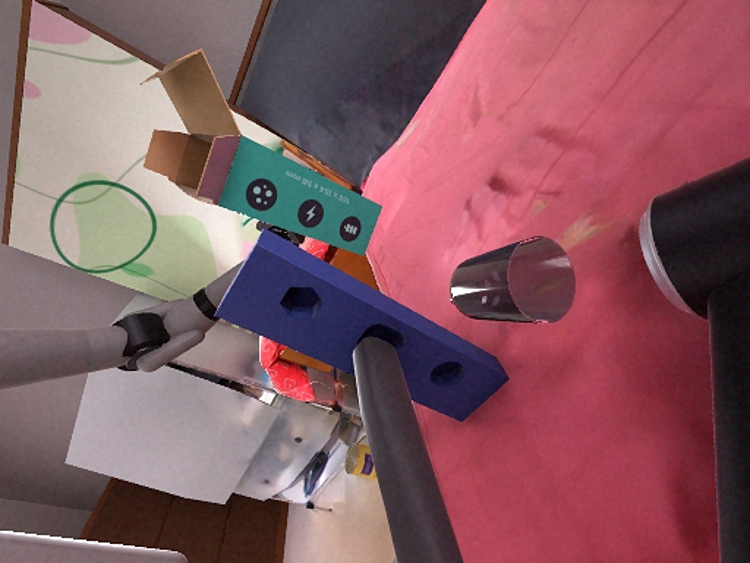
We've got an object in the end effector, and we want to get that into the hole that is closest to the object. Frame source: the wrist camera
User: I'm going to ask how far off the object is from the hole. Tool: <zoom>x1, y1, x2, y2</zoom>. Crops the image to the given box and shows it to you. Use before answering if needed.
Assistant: <zoom>230, 290, 460, 520</zoom>
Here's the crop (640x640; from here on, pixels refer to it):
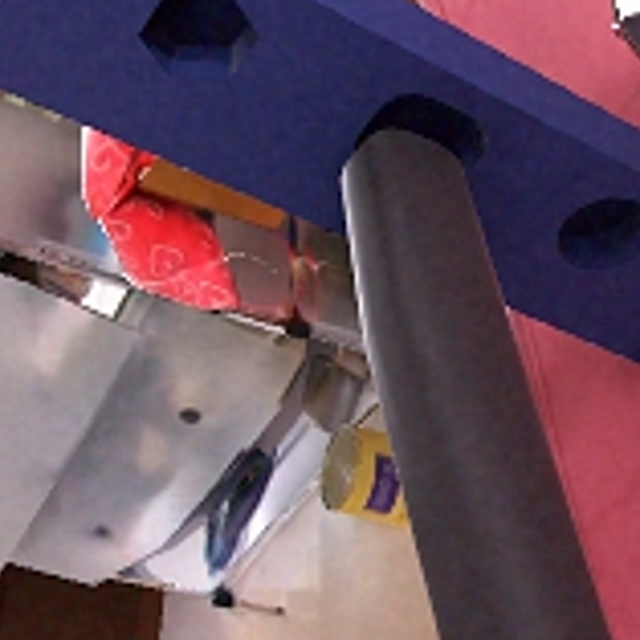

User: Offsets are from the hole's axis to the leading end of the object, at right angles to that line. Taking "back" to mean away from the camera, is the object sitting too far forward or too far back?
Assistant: too far back

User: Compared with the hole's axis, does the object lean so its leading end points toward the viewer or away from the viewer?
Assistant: away

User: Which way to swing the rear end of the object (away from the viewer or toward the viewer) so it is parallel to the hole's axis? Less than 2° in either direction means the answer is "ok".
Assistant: away
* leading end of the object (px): [401, 173]
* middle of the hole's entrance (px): [421, 145]
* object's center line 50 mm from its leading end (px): [442, 358]
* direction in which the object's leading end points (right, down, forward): [-0.14, -0.44, 0.89]
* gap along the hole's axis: 4 mm
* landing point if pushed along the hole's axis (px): [399, 162]
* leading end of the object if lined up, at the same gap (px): [424, 156]
